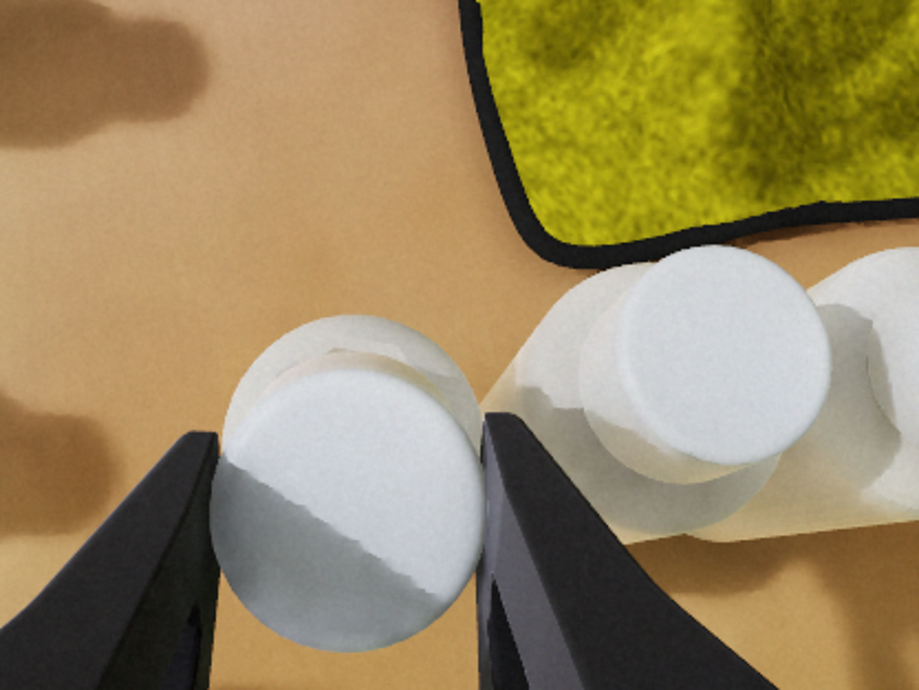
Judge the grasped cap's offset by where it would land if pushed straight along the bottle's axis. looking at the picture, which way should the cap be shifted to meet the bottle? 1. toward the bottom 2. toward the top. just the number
2
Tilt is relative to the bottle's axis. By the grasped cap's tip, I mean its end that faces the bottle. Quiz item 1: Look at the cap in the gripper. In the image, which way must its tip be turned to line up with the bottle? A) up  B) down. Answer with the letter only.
B
